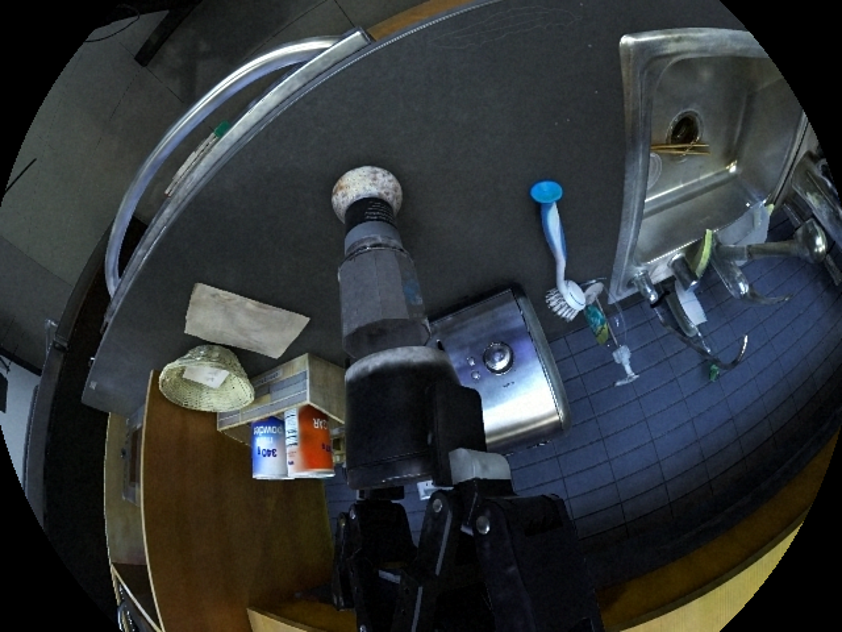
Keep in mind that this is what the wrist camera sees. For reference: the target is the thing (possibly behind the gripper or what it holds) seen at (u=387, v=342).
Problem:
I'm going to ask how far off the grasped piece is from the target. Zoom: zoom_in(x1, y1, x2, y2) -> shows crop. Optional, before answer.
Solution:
zoom_in(240, 170, 600, 530)
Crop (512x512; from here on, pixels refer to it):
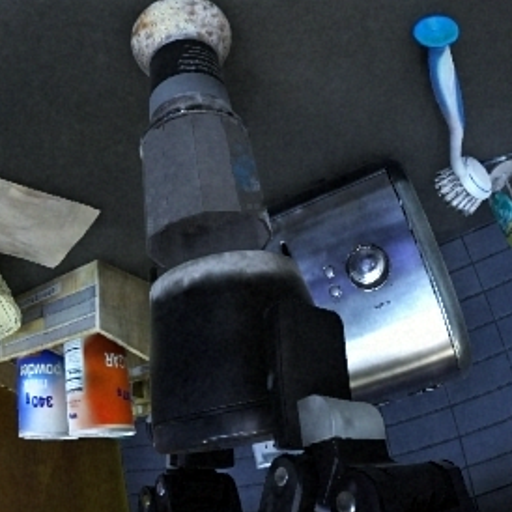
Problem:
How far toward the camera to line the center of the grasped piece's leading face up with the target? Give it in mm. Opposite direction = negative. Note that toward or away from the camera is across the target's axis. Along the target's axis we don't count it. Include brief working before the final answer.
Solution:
Leading end at (225, 285), target at (209, 245)
Gap along the axis ≈ 23.1 mm
Pushed straight on, it lands at (215, 225)
Its miss has a component of 18.5 px toward the camera
Scale that way ≈ 1.3 px/mm
Offset = 18.5 / 1.3 = 14.2 mm
So: -14.2
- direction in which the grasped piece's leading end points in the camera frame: [-0.20, -0.83, 0.53]
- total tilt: 1°
